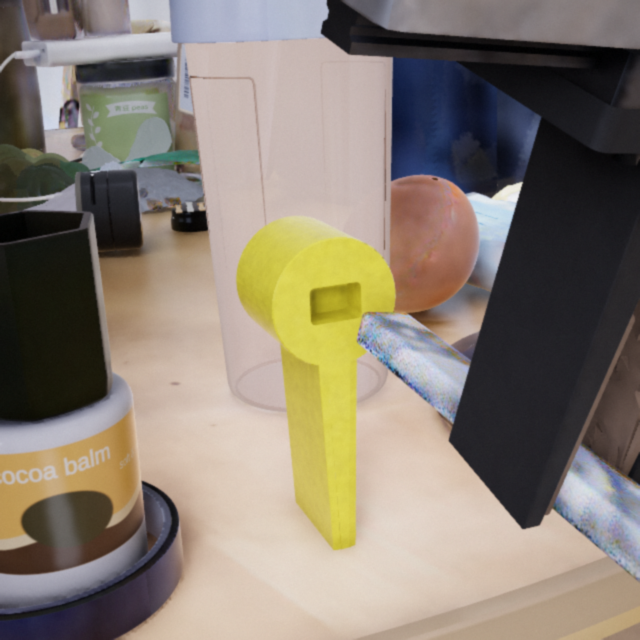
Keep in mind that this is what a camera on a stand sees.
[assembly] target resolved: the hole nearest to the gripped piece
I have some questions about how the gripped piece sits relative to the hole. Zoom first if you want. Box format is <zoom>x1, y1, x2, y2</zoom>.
<zoom>260, 210, 500, 450</zoom>
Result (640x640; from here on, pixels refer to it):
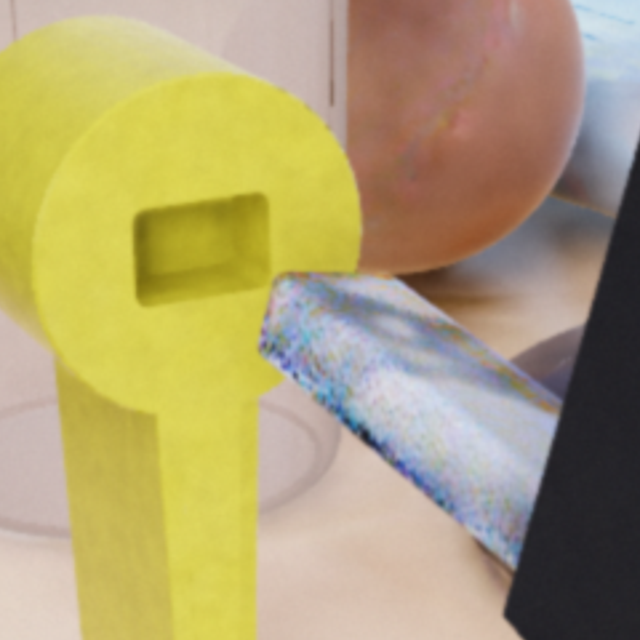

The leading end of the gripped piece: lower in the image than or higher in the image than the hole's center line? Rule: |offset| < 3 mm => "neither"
neither

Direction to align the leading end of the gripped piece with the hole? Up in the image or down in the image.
Down

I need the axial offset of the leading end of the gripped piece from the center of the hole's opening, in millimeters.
27.8 mm

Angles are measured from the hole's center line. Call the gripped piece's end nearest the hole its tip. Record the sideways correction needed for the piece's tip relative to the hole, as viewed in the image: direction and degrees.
Right, 6°

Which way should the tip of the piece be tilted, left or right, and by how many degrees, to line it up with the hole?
Right, 6 degrees

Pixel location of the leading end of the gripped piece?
(320, 310)

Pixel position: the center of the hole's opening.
(202, 249)

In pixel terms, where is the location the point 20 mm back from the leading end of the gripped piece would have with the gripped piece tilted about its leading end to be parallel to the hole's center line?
(419, 375)

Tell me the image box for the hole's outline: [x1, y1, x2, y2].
[131, 190, 271, 309]

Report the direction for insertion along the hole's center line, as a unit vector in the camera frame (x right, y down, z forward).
[-0.37, -0.28, 0.89]

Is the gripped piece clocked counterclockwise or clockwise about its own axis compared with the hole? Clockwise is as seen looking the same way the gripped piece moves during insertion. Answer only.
Clockwise

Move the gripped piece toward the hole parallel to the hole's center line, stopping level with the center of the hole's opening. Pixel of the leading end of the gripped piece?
(206, 235)

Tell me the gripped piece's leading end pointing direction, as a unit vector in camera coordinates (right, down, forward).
[-0.46, -0.40, 0.79]

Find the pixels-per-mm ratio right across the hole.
8.9

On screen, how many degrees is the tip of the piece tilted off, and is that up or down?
8°, up

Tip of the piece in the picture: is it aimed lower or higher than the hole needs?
higher
